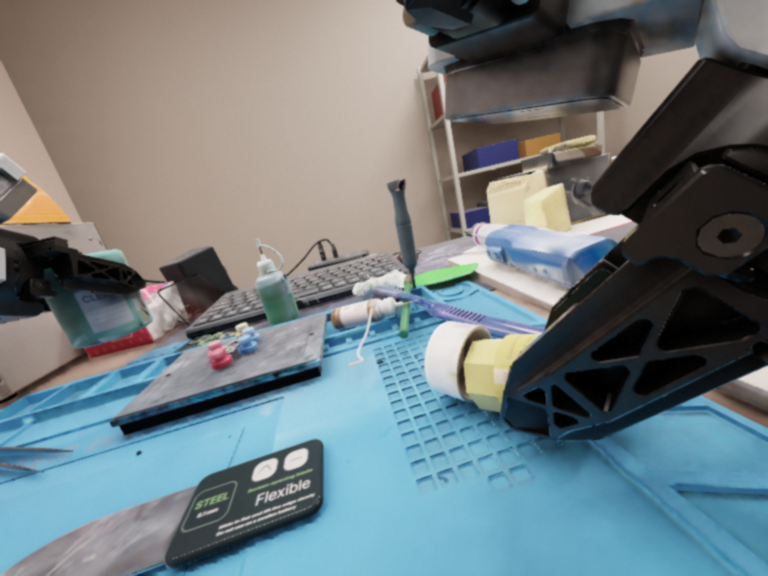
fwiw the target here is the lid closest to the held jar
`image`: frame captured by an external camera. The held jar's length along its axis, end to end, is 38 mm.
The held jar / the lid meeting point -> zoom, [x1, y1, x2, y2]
[390, 320, 530, 460]
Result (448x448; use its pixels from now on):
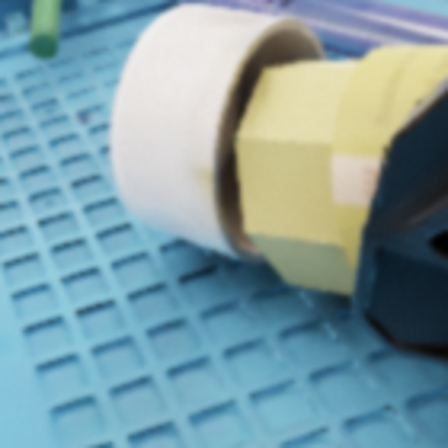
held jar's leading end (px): (298, 167)
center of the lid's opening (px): (278, 139)
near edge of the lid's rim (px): (223, 124)
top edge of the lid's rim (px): (299, 29)
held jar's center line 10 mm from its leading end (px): (366, 172)
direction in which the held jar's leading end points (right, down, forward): [-0.65, 0.14, 0.75]
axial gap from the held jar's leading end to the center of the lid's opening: 3.5 mm
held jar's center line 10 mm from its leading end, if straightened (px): (369, 186)
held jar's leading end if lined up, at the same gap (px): (301, 145)
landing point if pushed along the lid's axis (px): (275, 161)
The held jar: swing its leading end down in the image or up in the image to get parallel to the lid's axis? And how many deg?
10° up
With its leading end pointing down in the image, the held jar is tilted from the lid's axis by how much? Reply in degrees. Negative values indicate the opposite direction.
10
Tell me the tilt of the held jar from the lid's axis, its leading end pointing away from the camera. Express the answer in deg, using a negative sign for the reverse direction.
7
